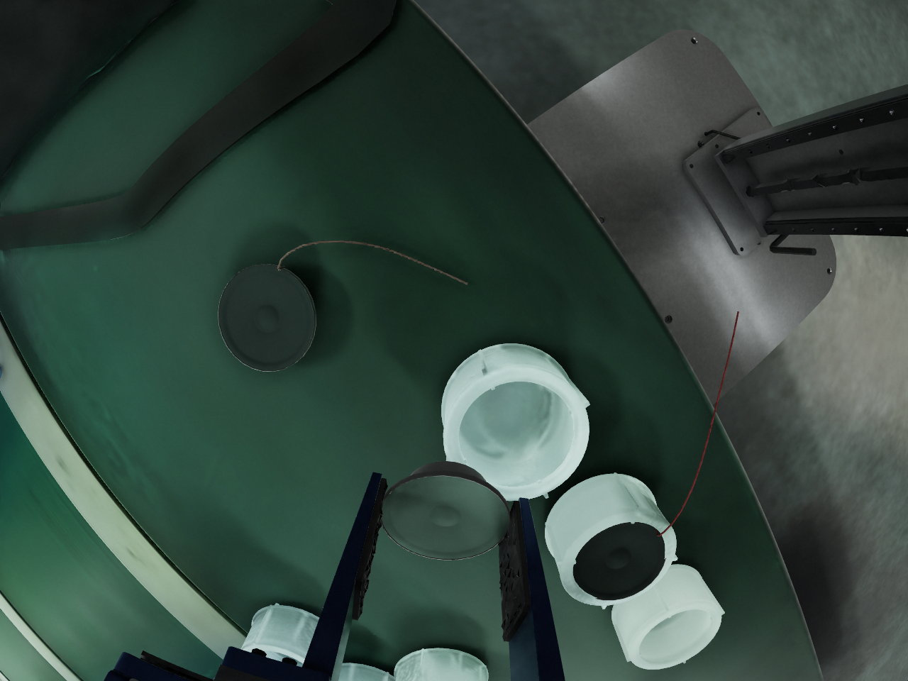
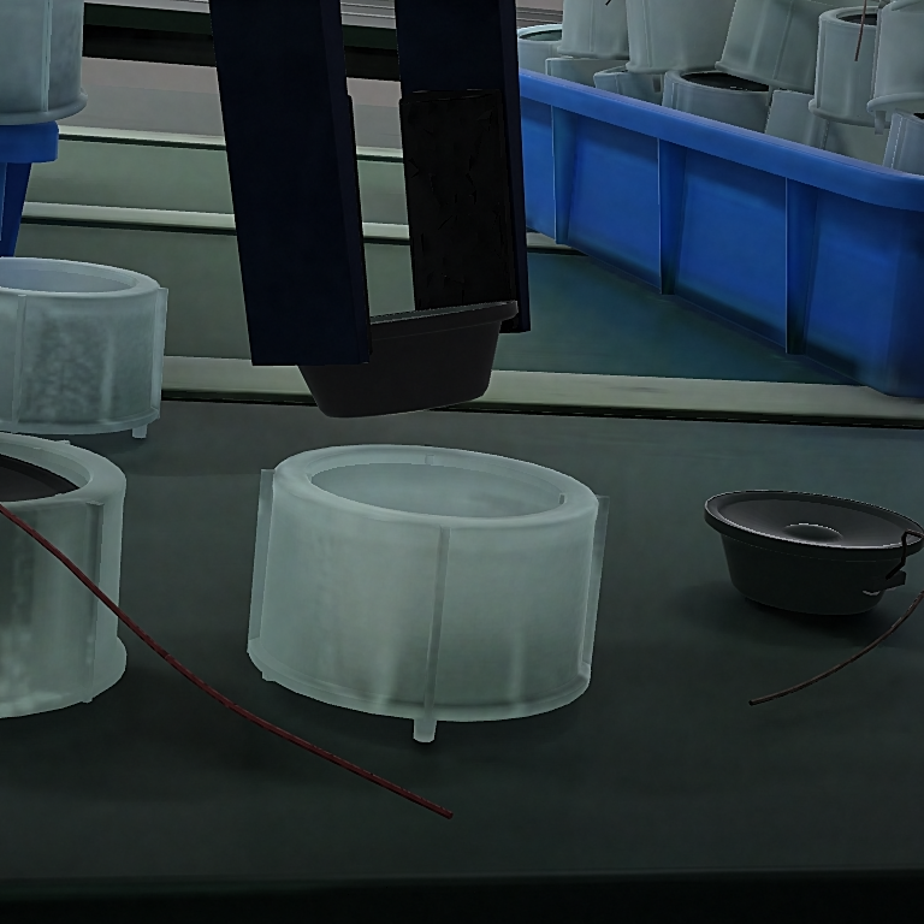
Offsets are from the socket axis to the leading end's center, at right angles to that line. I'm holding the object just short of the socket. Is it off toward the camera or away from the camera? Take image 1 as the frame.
It's off away from the camera.
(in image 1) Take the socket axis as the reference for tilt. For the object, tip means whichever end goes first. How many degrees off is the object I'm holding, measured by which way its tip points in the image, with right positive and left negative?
3°
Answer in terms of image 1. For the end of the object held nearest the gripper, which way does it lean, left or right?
left
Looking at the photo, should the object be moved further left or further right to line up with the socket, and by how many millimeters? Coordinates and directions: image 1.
Further right, 31.7 mm
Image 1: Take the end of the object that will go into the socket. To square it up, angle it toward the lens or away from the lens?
Away from the lens
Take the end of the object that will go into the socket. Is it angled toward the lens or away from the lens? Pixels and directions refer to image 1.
Toward the lens
